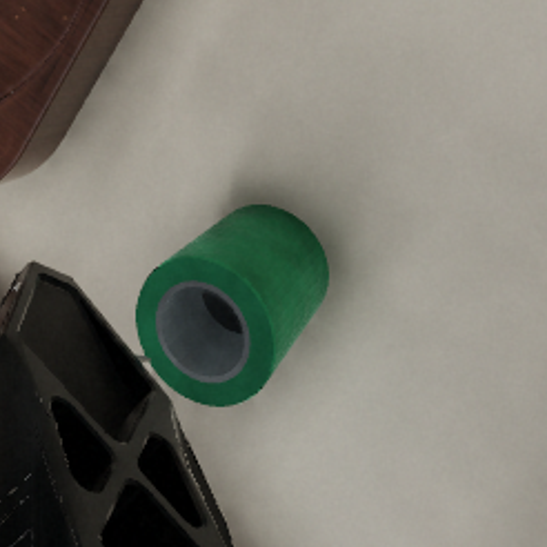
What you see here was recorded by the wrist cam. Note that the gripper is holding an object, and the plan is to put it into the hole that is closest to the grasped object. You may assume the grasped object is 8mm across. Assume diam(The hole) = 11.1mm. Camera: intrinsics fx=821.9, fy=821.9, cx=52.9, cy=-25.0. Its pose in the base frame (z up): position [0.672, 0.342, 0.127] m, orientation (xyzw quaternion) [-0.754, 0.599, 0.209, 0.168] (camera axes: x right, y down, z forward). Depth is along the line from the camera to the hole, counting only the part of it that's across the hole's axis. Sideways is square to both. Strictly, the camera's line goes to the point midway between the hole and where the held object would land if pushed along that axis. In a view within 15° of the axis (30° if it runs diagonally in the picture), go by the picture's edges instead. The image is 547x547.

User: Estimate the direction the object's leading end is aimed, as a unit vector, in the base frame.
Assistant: [-0.21, -0.41, -0.89]
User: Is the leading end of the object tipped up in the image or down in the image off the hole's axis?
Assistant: down
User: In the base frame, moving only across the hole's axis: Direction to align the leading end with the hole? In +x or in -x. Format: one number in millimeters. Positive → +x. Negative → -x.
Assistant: 4.2
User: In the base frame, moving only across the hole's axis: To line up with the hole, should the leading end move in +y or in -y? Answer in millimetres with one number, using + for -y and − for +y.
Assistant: 4.2
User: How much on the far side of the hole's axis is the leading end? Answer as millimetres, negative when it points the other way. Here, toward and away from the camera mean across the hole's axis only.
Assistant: 5.7
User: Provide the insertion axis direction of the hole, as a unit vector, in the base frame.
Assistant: [0.00, 0.00, -1.00]
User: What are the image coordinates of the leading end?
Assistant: (151, 359)
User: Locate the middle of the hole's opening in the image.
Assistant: (201, 331)
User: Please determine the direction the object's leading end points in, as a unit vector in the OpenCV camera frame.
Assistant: [0.76, 0.30, 0.58]
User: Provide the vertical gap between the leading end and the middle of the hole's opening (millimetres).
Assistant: 4.0
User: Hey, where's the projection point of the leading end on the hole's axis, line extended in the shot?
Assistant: (189, 343)
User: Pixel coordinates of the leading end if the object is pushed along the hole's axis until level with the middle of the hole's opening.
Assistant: (164, 347)
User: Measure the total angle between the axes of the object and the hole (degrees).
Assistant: 28
